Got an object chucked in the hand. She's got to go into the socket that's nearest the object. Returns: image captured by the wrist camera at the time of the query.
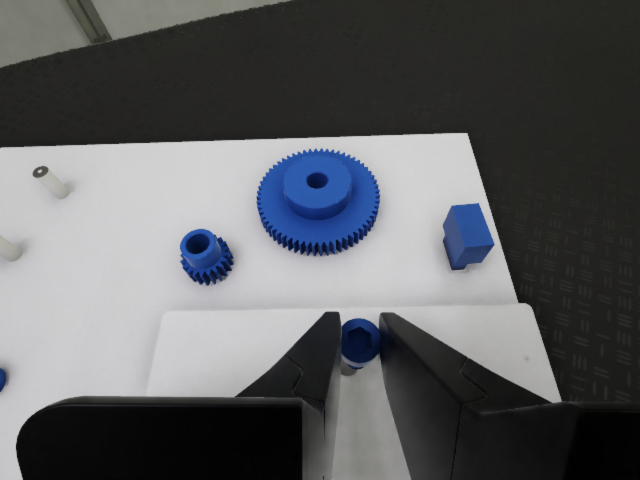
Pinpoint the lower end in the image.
(356, 357)

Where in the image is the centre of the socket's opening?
(347, 363)

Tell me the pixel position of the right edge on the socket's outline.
(359, 363)

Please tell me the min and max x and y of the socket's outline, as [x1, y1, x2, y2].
[335, 351, 359, 375]

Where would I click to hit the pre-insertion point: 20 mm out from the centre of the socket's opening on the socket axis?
(348, 349)

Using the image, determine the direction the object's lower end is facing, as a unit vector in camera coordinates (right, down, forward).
[0.06, 0.46, 0.89]

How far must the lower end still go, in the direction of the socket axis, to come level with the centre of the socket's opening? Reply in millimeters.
Hard to tell when looking along the axis: probably 0 to 13 mm. A look from the side would settle it.

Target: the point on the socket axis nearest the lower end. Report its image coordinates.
(347, 356)

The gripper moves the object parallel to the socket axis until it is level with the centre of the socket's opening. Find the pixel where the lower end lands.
(355, 363)

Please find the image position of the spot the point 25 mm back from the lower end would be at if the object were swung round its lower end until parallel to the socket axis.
(360, 336)

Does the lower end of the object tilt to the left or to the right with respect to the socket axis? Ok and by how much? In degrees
Right, 1°

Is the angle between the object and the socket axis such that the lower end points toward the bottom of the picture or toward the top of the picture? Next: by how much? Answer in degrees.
Up, 4°

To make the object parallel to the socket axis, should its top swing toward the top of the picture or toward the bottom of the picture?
Up

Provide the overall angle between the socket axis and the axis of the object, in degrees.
4°
